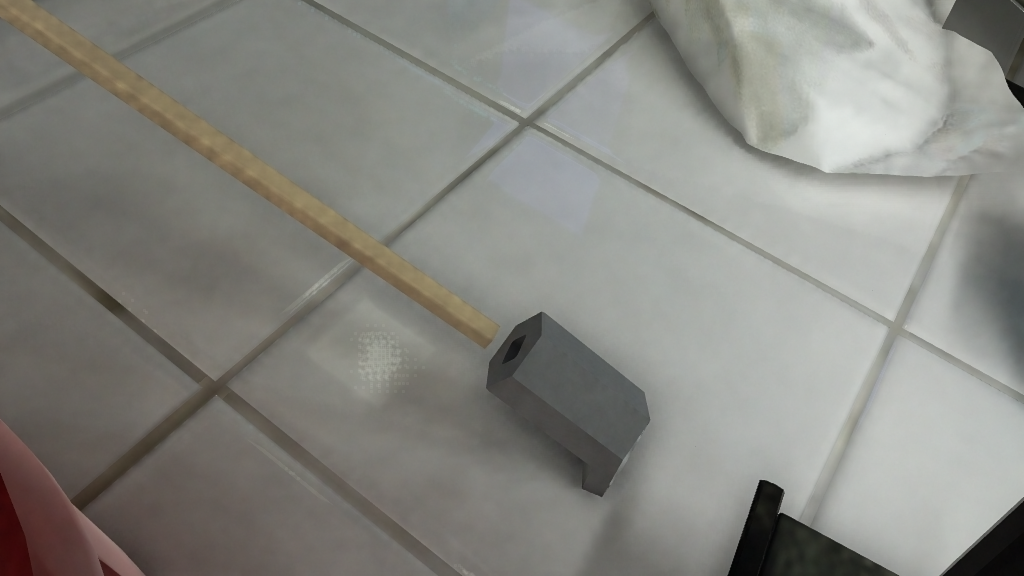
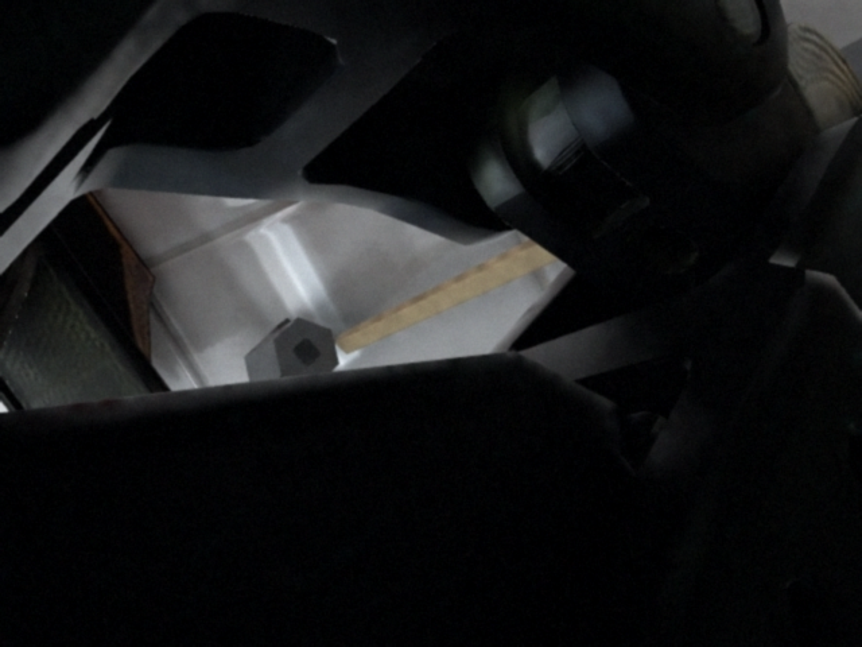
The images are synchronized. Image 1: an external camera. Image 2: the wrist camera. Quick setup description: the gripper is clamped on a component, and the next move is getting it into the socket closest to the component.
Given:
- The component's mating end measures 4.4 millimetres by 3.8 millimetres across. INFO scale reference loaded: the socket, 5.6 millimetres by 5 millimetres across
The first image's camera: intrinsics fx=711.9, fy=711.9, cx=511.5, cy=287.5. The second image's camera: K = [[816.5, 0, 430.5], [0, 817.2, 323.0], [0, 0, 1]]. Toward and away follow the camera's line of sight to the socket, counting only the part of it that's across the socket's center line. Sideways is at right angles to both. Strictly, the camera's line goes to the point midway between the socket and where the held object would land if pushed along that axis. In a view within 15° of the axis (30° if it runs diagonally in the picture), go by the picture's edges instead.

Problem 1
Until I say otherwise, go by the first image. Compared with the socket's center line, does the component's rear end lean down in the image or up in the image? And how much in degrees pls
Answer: Down, 3°
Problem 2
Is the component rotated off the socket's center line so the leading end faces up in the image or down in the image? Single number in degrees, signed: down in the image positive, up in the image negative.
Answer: -3
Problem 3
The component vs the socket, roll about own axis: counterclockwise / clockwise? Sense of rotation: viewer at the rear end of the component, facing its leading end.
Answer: Counterclockwise
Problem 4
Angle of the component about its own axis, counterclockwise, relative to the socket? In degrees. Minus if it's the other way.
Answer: 9
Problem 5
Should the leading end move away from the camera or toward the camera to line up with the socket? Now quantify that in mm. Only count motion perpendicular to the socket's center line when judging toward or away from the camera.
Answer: Toward, 9.1 mm
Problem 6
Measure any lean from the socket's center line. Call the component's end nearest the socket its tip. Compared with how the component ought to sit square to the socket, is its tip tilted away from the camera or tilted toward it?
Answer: Toward it
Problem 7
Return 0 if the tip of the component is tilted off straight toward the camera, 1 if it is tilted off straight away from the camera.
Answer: 0
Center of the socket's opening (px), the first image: [514, 349]
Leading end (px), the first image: [492, 337]
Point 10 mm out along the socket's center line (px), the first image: [470, 316]
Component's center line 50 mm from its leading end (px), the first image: [265, 181]
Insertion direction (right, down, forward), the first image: [0.75, 0.60, 0.27]
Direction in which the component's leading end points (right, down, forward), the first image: [0.81, 0.57, 0.13]
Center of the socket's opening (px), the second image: [306, 352]
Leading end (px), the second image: [345, 343]
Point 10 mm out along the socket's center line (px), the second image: [321, 345]
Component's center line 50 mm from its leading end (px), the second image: [473, 282]
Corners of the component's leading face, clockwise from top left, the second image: [342, 331], [355, 343], [347, 355], [334, 343]
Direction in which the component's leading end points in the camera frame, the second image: [-0.57, 0.25, 0.78]
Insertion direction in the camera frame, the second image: [-0.45, 0.19, 0.87]
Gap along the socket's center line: 1.8 mm
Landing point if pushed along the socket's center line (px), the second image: [342, 344]
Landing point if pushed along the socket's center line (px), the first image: [499, 342]
